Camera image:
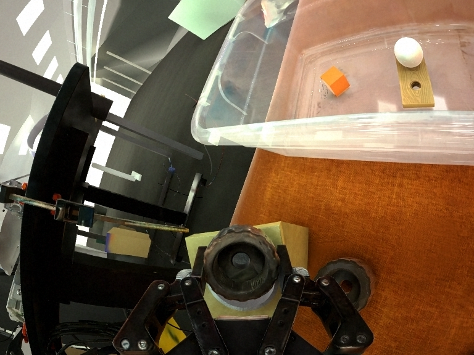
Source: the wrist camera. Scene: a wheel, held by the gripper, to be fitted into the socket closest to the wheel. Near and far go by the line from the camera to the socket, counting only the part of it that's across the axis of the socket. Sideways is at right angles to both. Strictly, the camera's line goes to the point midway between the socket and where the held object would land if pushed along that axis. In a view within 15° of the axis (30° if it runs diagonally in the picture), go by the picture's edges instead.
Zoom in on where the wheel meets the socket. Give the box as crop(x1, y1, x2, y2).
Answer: crop(160, 150, 350, 340)
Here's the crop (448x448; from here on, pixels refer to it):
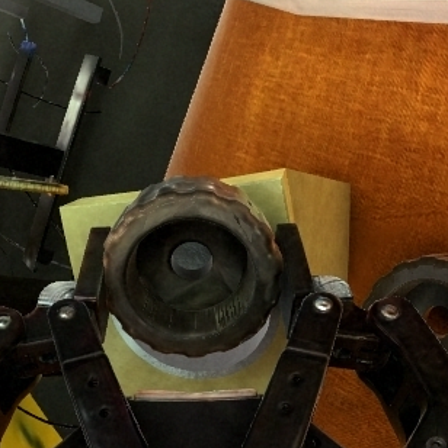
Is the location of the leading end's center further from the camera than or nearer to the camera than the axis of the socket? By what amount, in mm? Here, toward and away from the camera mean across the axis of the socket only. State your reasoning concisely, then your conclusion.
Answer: Leading end at (192, 251), socket at (190, 305)
Gap along the axis ≈ 8.7 mm
Pushed straight in, it lands at (197, 245)
Its miss has a component of 54.4 px nearer to the camera
Scale that way ≈ 2.26 px/mm
Offset = 54.4 / 2.26 = 24.1 mm
Answer: 24.1 mm nearer
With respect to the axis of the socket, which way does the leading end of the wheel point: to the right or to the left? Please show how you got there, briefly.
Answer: Leading end at (192, 251)
30 mm back along its center line: (190, 280)
If it were straight, that would be at (169, 279)
The difference has a component of 18.0 px to the right
At about 3.14 px/mm, that's 18.0 / 3.14 = 5.7 mm
Its tail end leans asin(5.7 / 30) = 11° that way, so its leading end points to the left
Answer: Left
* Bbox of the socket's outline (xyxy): [116, 231, 270, 371]
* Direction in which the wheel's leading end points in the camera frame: [0.04, 0.06, 1.00]
